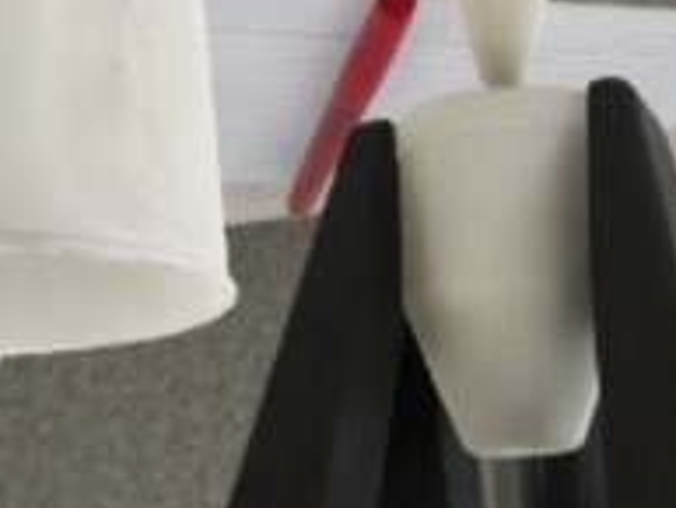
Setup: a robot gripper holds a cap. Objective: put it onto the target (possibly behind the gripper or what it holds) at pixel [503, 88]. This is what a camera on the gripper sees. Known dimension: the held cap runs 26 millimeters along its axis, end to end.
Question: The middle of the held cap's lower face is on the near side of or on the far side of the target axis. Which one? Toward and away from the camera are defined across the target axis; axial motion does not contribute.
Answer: near side
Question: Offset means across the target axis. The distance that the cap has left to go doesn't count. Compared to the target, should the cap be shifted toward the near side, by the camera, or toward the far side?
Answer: Toward the far side, 1.7 mm.
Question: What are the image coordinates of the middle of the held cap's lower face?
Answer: (507, 119)
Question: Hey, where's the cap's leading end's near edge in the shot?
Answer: (505, 86)
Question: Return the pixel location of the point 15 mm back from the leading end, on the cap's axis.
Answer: (516, 304)
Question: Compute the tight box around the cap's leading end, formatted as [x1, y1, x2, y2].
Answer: [395, 85, 618, 148]
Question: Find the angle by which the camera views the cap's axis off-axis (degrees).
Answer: 75 degrees
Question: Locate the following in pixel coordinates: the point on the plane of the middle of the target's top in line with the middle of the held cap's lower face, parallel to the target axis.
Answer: (504, 82)
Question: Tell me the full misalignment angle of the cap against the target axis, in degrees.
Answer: 1 degree
